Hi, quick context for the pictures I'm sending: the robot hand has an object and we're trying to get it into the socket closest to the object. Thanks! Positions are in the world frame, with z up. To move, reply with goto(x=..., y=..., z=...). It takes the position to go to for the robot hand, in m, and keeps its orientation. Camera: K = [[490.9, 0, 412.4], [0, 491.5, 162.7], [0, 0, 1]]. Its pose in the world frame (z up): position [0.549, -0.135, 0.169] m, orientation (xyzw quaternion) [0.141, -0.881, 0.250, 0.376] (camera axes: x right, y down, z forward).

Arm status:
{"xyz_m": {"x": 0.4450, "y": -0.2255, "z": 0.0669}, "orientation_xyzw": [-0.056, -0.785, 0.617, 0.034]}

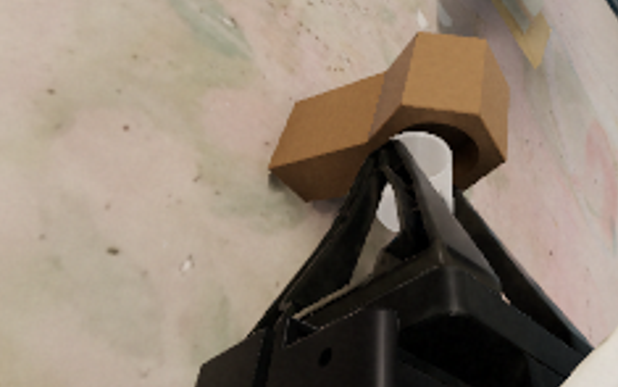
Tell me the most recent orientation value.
[-0.056, -0.785, 0.617, 0.034]
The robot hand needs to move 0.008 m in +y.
goto(x=0.4450, y=-0.2175, z=0.0669)
